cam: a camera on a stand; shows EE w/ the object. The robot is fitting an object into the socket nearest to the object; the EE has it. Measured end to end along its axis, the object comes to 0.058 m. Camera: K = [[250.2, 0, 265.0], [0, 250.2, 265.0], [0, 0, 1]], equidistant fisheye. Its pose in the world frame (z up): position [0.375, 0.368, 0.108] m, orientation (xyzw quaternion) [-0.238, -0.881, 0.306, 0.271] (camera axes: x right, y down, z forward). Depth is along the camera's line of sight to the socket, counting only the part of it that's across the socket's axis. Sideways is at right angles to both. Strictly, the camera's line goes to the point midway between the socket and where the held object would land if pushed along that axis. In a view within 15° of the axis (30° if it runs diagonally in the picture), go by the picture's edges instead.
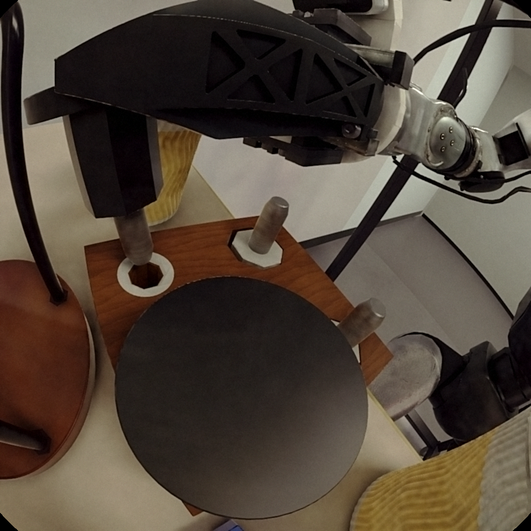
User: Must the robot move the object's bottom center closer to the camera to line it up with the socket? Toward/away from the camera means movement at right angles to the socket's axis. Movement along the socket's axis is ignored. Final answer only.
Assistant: Yes

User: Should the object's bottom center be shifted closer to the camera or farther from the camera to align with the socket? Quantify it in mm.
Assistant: 3.1 mm closer

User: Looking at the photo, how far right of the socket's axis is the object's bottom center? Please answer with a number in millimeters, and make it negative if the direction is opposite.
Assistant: -1.2

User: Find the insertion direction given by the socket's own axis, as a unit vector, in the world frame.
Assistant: [0.00, 0.00, -1.00]

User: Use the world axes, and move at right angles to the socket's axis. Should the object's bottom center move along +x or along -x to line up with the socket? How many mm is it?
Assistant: 0.2 mm -x

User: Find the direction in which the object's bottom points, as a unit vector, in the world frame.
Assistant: [-0.19, 0.15, -0.97]

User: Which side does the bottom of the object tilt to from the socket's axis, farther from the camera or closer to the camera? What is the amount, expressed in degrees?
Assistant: 5.2° closer

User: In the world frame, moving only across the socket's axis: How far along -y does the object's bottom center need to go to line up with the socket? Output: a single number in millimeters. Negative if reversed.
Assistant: -3.3
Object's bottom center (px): (141, 258)
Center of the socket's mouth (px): (145, 272)
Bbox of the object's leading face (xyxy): [130, 250, 153, 266]
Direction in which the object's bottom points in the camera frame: [-0.09, 0.71, 0.70]
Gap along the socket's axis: 3.9 mm
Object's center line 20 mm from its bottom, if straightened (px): (142, 209)
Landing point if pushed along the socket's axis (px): (142, 265)
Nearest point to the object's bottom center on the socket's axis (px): (145, 264)
